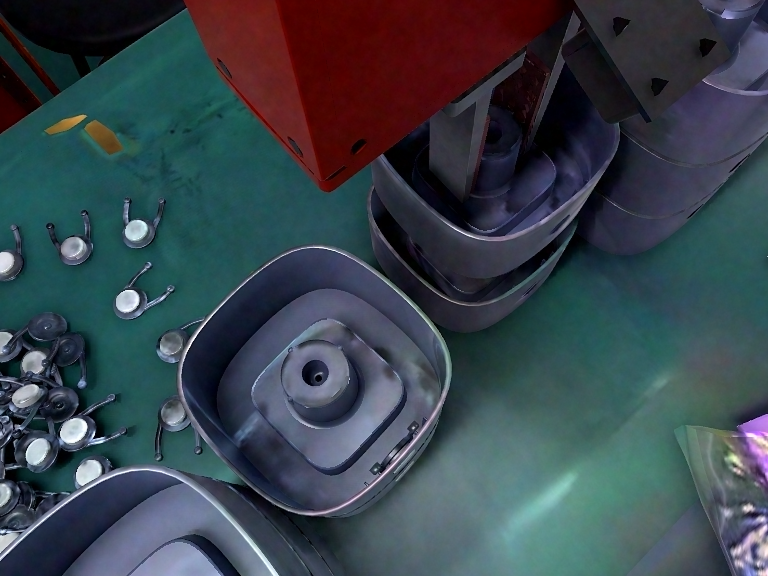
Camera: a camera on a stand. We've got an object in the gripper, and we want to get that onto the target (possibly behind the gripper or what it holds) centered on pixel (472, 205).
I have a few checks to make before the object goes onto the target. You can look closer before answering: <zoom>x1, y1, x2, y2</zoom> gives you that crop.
<zoom>310, 0, 690, 380</zoom>
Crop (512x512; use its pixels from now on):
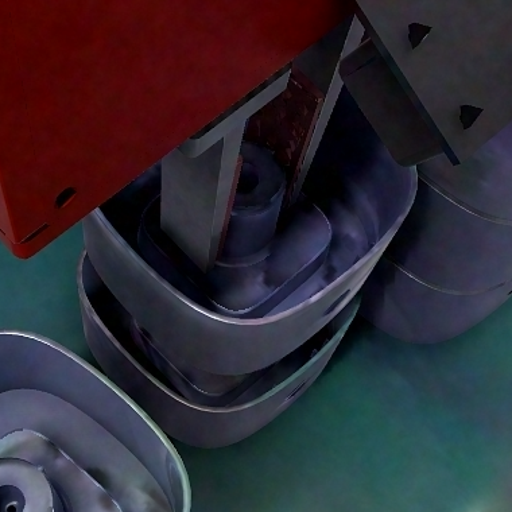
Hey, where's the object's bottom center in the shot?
(227, 240)
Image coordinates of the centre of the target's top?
(218, 277)
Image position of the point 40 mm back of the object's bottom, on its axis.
(244, 172)
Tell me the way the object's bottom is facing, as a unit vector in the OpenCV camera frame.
[0.03, 0.31, 0.95]
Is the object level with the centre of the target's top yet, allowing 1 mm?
no
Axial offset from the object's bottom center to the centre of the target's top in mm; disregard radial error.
8.5 mm
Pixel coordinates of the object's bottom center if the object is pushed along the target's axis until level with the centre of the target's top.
(224, 253)
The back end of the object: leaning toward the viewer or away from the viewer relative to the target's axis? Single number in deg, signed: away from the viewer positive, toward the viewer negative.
-2
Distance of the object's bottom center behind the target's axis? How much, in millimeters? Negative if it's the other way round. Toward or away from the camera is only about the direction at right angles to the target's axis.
8.9
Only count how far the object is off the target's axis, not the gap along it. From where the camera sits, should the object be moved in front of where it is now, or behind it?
in front
